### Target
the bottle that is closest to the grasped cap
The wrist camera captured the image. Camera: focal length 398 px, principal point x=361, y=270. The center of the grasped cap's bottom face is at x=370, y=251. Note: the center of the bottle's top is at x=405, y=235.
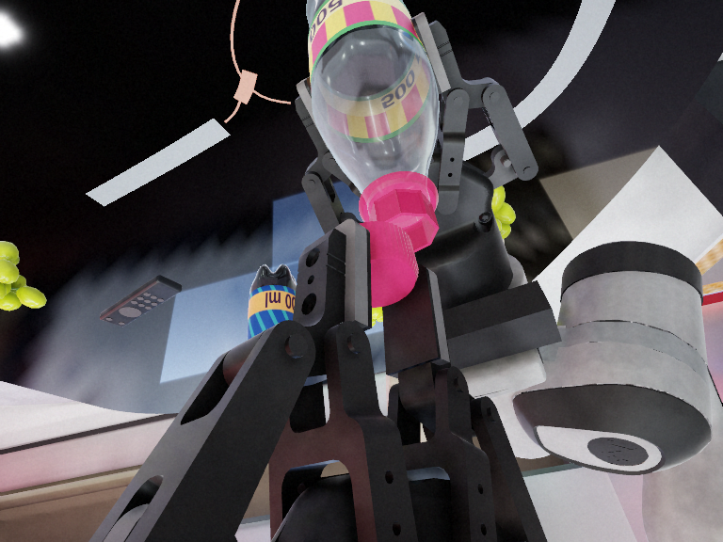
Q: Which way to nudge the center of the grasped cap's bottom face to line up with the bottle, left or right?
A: right
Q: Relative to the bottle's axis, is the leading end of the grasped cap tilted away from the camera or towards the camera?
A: away
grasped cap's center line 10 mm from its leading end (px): x=374, y=271
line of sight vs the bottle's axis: 50 degrees
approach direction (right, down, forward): [-0.12, -0.80, 0.58]
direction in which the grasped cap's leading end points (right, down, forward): [-0.11, -0.76, 0.64]
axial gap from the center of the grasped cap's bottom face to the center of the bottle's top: 4.2 mm
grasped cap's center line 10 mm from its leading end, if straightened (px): x=374, y=273
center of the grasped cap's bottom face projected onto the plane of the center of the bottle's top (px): x=369, y=242
